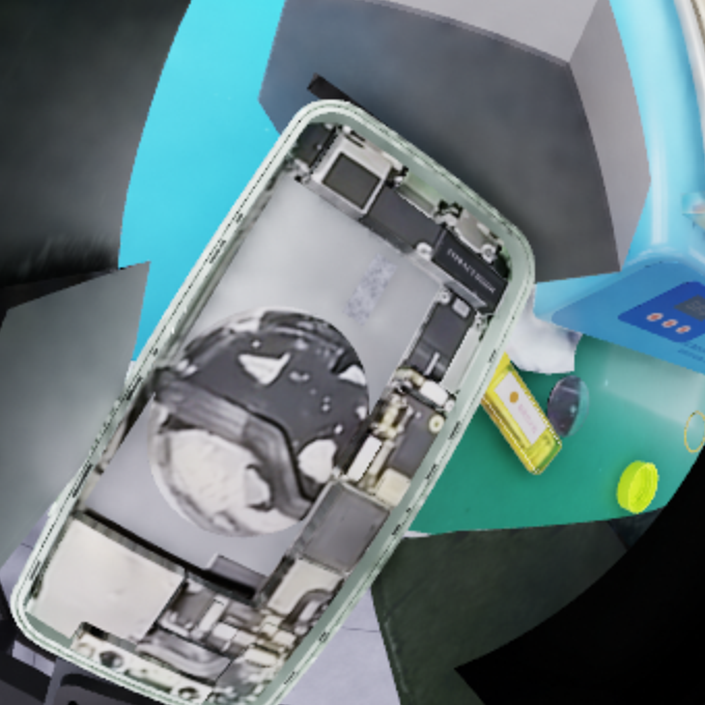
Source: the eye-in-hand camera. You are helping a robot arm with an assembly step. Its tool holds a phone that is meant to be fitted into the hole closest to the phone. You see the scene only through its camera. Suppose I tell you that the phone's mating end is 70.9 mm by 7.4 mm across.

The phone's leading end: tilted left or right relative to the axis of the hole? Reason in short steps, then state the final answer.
Leading end at (439, 172)
50 mm back along its center line: (340, 351)
If it were straight, that would be at (325, 341)
The difference has a component of 17.8 px right
At about 4.65 px/mm, that's 17.8 / 4.65 = 3.8 mm
Its tail end leans asin(3.8 / 50) = 4° that way, so its leading end points left
So: Left
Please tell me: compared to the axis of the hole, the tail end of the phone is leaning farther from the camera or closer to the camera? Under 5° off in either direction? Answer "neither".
neither
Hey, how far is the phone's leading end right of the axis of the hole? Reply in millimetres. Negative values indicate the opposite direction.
4.5
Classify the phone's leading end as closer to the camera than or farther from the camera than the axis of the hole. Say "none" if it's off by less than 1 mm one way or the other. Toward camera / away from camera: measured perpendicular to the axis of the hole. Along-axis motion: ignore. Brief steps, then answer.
Leading end at (439, 172), hole at (422, 166)
Gap along the axis ≈ 3.9 mm
Pushed straight in, it lands at (446, 162)
Its miss has a component of 17.4 px closer to the camera
Scale that way ≈ 2.05 px/mm
Offset = 17.4 / 2.05 = 8.5 mm
So: Closer
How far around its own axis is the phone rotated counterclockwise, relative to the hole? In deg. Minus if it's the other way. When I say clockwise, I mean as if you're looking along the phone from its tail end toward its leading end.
0
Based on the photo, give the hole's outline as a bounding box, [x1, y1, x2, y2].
[306, 71, 527, 256]
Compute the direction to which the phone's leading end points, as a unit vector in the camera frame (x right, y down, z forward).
[0.52, -0.85, 0.10]
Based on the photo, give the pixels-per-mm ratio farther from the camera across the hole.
1.9
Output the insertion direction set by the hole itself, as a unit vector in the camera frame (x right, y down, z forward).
[0.58, -0.81, 0.09]
